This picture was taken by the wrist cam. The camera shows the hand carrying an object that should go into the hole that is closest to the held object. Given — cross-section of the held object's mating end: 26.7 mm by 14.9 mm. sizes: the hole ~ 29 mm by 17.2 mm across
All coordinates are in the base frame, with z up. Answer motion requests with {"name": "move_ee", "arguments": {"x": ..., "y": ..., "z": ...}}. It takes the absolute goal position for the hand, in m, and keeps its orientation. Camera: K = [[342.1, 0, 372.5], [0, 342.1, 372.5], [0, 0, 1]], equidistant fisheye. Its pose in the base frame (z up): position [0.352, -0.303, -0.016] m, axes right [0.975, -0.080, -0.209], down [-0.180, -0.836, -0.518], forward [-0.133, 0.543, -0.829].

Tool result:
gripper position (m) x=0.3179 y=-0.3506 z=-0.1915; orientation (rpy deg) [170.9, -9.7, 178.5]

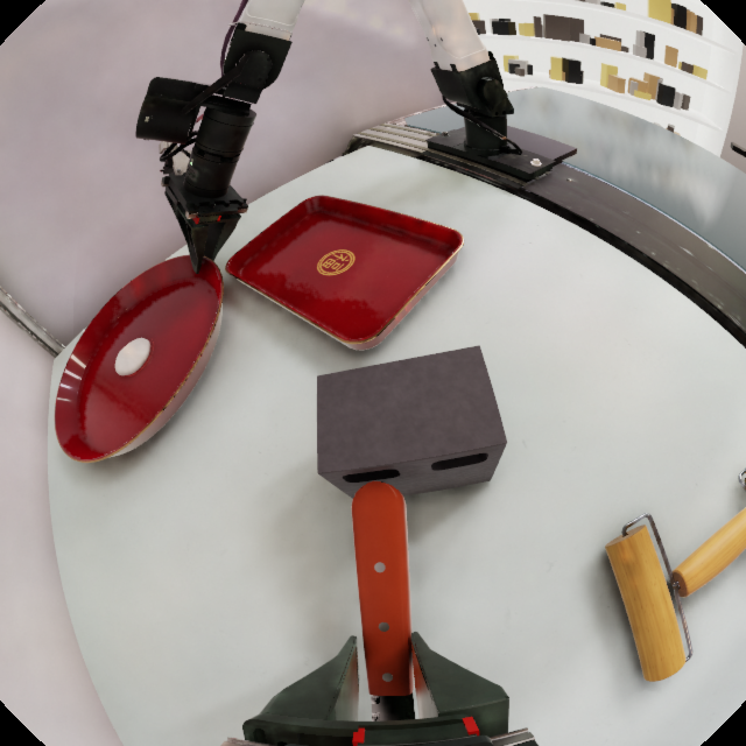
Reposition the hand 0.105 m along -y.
{"name": "move_ee", "arguments": {"x": 0.3179, "y": -0.4556, "z": -0.1915}}
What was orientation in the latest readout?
[170.9, -9.7, 178.5]
